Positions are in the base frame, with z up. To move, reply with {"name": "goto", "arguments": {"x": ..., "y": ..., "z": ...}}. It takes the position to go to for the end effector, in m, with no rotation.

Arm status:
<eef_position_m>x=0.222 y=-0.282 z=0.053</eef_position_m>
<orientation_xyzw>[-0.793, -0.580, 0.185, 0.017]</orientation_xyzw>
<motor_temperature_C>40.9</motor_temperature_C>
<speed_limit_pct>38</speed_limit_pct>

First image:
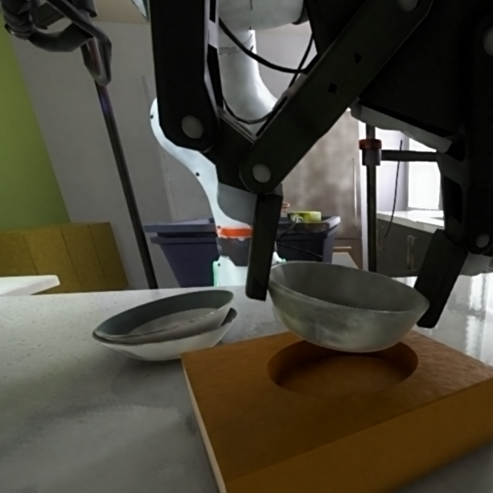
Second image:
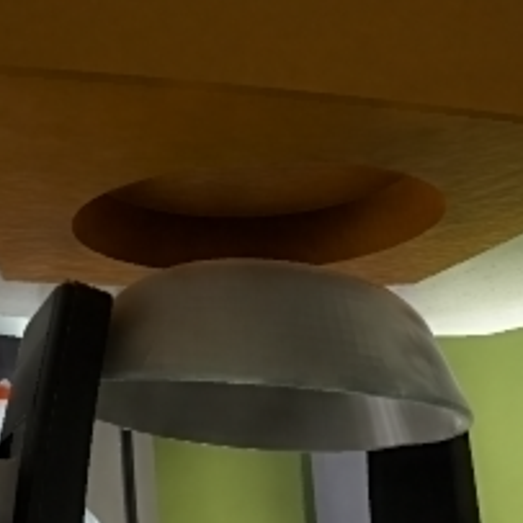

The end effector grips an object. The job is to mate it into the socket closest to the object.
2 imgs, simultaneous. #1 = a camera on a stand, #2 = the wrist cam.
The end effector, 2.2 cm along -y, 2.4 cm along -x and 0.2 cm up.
{"name": "goto", "arguments": {"x": 0.198, "y": -0.304, "z": 0.055}}

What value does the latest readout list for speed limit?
38%
